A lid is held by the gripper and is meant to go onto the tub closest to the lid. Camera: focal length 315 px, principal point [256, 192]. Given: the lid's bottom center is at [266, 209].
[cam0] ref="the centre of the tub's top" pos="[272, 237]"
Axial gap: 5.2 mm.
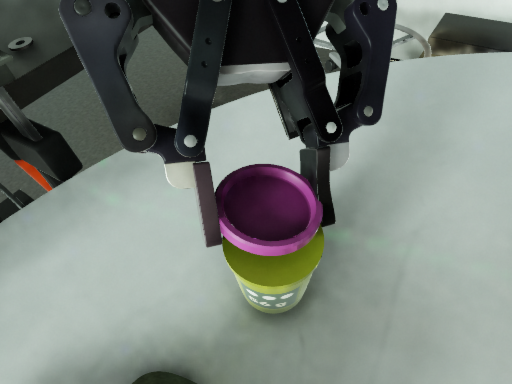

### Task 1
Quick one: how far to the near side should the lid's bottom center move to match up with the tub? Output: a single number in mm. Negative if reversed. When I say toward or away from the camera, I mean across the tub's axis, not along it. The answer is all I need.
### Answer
12.2

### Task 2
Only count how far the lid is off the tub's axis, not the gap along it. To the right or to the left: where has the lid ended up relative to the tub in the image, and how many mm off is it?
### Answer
To the left, 1.4 mm

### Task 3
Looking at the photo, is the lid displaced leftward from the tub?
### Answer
Yes

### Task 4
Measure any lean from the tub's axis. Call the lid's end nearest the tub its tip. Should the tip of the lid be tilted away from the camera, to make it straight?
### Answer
Yes

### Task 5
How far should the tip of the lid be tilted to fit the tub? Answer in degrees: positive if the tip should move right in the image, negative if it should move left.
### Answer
+9.4°

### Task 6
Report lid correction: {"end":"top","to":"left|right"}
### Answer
{"end":"top","to":"left"}
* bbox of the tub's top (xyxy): [222, 196, 323, 286]
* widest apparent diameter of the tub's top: 102 px
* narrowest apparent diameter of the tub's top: 89 px
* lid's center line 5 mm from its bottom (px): [267, 202]
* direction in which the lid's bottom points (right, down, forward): [-0.08, 0.66, 0.75]
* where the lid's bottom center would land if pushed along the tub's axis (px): [267, 215]
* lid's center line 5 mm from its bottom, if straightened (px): [266, 202]
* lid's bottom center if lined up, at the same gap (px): [272, 231]
